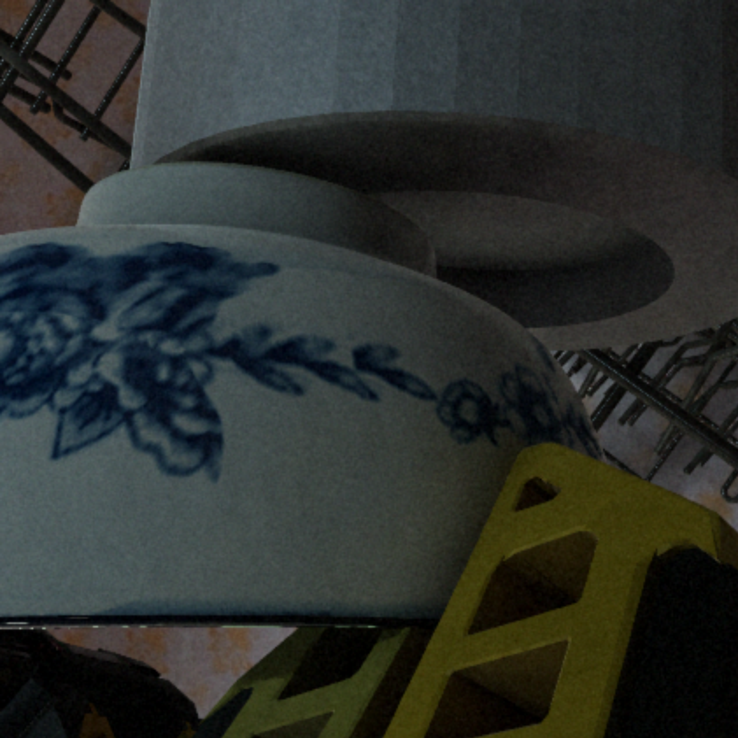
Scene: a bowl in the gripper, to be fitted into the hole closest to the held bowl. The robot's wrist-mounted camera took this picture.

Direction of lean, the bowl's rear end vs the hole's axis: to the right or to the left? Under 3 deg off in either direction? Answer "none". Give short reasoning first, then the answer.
Leading end at (268, 236)
50 mm back along its center line: (234, 578)
If it were straight, that would be at (237, 578)
The difference has a component of 1.8 px to the left
At about 7.6 px/mm, that's 1.8 / 7.6 = 0.2 mm
Its rear end leans asin(0.2 / 50) = 0° that way
Final answer: none

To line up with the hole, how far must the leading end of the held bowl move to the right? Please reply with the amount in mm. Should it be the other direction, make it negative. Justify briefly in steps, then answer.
Leading end at (268, 236), hole at (473, 274)
Gap along the axis ≈ 3.1 mm
Pushed straight in, it lands at (270, 216)
Its miss has a component of 205.6 px to the left
Scale that way ≈ 6.34 px/mm
Offset = 205.6 / 6.34 = 32.4 mm
Final answer: 32.4

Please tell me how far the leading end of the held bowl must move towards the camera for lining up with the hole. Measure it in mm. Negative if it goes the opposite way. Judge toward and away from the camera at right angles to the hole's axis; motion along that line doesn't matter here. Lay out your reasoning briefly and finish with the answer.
Leading end at (268, 236), hole at (473, 274)
Gap along the axis ≈ 3.1 mm
Pushed straight in, it lands at (270, 216)
Its miss has a component of 35.7 px nearer to the camera
Scale that way ≈ 2.13 px/mm
Offset = 35.7 / 2.13 = 16.8 mm
Final answer: -16.8

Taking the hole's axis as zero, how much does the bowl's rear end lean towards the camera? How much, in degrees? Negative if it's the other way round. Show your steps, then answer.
Leading end at (268, 236)
50 mm back along its center line: (234, 578)
If it were straight, that would be at (237, 578)
The difference has a component of 1.1 px nearer to the camera
At about 0.93 px/mm, that's 1.1 / 0.93 = 1.2 mm
Its rear end leans asin(1.2 / 50) = 1° that way, so its leading end points further from the camera
Final answer: 1

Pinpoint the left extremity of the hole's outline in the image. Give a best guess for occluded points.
(265, 253)

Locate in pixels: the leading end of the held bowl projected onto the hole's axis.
(472, 291)
